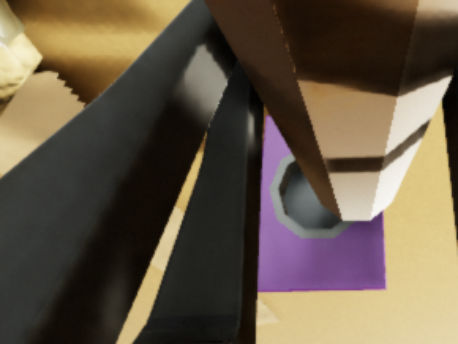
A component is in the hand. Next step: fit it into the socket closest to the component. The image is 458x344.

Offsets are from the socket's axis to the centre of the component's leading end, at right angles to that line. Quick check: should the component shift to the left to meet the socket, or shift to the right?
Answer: It should shift to the left.

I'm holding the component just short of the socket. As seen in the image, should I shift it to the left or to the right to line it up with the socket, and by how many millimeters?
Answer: To the left, 16 mm

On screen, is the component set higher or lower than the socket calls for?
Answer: higher

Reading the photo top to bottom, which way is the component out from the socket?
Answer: Toward the top

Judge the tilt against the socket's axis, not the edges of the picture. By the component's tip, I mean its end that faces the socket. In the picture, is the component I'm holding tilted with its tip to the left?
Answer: No

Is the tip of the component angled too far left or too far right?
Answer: Too far right

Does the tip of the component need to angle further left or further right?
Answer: Further left
